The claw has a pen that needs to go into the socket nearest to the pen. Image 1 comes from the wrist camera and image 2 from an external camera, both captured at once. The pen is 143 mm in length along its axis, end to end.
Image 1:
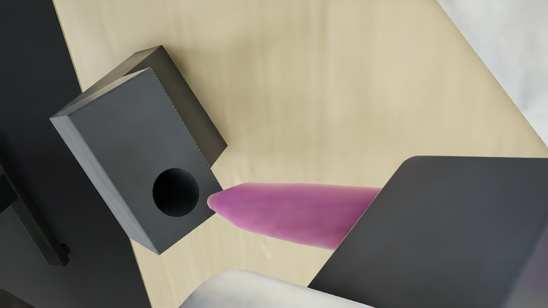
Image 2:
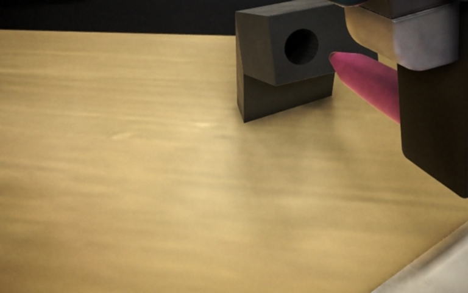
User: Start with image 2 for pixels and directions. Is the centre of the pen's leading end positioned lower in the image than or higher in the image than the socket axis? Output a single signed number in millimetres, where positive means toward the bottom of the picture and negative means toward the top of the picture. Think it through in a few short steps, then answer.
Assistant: Leading end at (332, 56), socket at (301, 46)
Gap along the axis ≈ 20.2 mm
Pushed straight in, it lands at (300, 48)
Its miss has a component of 1.8 px toward the bottom of the picture
Scale that way ≈ 3.17 px/mm
Offset = 1.8 / 3.17 = 0.6 mm
Final answer: 0.6
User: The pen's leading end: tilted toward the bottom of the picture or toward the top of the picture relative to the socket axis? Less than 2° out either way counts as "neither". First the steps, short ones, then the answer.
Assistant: Leading end at (332, 56)
20 mm back along its center line: (367, 77)
If it were straight, that would be at (371, 65)
The difference has a component of 13.0 px toward the bottom of the picture
At about 3.87 px/mm, that's 13.0 / 3.87 = 3.4 mm
Its rear end leans asin(3.4 / 20) = 10° that way, so its leading end points toward the top of the picture
Final answer: up
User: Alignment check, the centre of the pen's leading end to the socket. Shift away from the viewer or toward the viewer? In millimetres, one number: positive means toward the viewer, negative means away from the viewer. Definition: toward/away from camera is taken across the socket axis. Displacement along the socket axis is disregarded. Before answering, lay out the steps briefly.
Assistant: Image 2: leading end at (332, 56), socket at (301, 46)
Image 1: leading end at (211, 201), socket at (176, 192)
Let g be the gap along the axis, d the offset away from image 2's camera, and s the offset downward in image 2
s ≈ 0.6 mm
In image 2 it looks 9.4 mm out along the axis: 0.47 g + 0.88 d = 9.4
In image 1 it looks 7.6 mm out along the axis: 0.35 g - 0.42 d + 0.84 s = 7.6
Solving: g = 20.2 mm, d = -0.1 mm
Final answer: -0.1
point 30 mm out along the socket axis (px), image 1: (228, 206)
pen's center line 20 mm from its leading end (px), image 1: (271, 209)
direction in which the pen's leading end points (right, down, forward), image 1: [-0.63, 0.00, 0.77]
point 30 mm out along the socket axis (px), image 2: (351, 58)
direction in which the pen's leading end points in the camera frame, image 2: [-0.32, -0.41, 0.86]
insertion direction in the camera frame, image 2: [-0.36, -0.25, 0.90]
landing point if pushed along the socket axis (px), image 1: (178, 192)
